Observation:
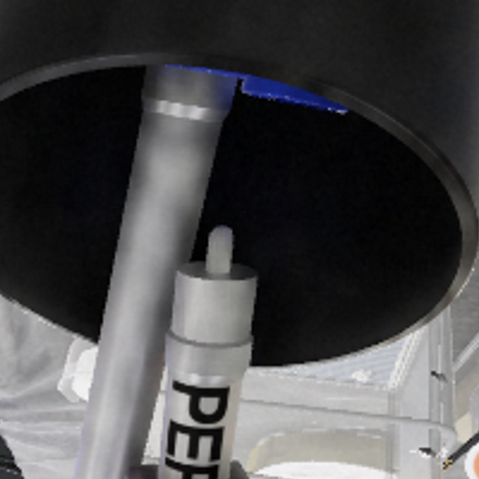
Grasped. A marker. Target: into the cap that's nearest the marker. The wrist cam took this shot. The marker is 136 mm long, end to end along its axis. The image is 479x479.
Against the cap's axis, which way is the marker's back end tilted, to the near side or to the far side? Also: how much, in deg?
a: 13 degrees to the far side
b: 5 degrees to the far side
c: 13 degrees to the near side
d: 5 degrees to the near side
b

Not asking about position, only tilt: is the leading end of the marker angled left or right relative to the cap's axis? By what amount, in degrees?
left, 9 degrees

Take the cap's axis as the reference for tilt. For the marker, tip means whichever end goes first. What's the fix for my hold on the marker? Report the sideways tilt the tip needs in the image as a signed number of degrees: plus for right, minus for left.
9°

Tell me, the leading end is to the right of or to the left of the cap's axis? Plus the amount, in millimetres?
left, 5.4 mm

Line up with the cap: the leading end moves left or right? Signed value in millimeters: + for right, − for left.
5.4

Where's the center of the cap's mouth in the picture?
(293, 102)

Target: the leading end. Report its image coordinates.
(222, 225)

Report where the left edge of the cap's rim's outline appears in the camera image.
(248, 93)

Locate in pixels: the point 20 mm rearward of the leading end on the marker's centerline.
(209, 340)

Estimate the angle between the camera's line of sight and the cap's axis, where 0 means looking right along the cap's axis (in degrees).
88 degrees

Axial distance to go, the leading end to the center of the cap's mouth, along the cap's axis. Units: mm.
20.3 mm

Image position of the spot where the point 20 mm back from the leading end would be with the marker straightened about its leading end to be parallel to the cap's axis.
(190, 339)

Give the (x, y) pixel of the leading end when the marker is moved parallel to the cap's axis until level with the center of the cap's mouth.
(260, 93)
